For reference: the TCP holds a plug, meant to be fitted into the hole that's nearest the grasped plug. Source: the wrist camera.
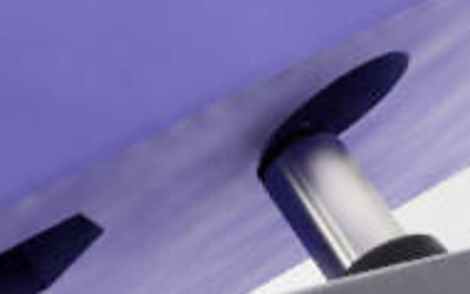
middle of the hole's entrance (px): (334, 110)
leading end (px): (292, 149)
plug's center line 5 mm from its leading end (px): (334, 210)
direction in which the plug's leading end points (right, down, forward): [-0.52, -0.75, 0.42]
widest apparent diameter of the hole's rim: 185 px
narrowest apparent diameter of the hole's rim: 47 px
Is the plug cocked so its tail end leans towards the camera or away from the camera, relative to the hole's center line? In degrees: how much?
towards, 13 degrees
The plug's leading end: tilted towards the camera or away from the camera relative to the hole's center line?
away
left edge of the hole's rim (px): (259, 166)
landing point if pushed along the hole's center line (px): (277, 129)
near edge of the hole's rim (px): (321, 90)
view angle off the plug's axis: 63 degrees
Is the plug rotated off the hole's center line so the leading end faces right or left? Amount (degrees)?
right, 1 degree
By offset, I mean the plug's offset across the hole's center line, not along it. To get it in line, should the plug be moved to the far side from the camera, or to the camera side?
To the far side from the camera, 5 mm.
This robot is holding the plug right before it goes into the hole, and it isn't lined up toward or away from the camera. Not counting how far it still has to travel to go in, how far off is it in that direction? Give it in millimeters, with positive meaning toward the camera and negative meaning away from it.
+5 mm
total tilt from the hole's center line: 13 degrees
